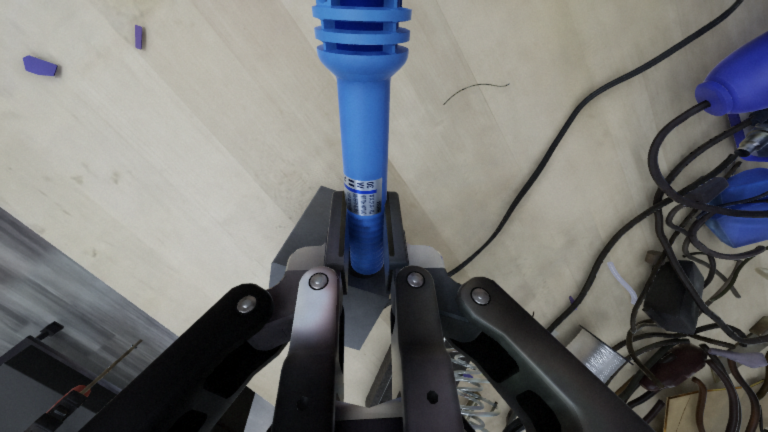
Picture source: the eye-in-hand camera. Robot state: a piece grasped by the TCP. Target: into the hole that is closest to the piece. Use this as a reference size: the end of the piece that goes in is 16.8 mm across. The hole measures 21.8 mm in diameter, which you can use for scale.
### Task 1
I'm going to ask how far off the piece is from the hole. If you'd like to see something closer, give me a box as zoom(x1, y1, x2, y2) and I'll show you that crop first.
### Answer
zoom(300, 160, 440, 300)
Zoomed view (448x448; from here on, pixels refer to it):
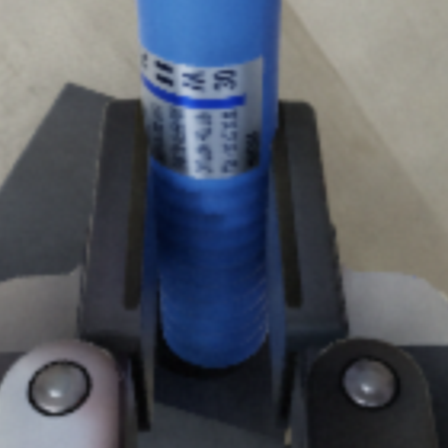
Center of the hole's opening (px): (192, 324)
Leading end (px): (215, 325)
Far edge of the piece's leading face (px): (229, 288)
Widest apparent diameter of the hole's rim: 135 px
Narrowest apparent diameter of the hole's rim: 99 px
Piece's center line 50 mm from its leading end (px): (210, 51)
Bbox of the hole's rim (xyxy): [126, 274, 256, 379]
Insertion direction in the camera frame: [-0.32, 0.75, 0.57]
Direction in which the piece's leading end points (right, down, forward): [-0.03, 0.77, 0.64]
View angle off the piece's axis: 40 deg

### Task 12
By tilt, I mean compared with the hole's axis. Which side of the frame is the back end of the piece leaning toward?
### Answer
Left

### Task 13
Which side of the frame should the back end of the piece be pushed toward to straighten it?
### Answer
Right

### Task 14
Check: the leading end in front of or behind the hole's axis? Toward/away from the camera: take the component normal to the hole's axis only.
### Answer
In front

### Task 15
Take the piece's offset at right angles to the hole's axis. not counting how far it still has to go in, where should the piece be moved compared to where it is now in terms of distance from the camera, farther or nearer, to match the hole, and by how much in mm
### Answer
farther, 1 mm

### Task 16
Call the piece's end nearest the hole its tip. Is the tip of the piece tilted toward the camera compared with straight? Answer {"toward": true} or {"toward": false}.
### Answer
{"toward": false}
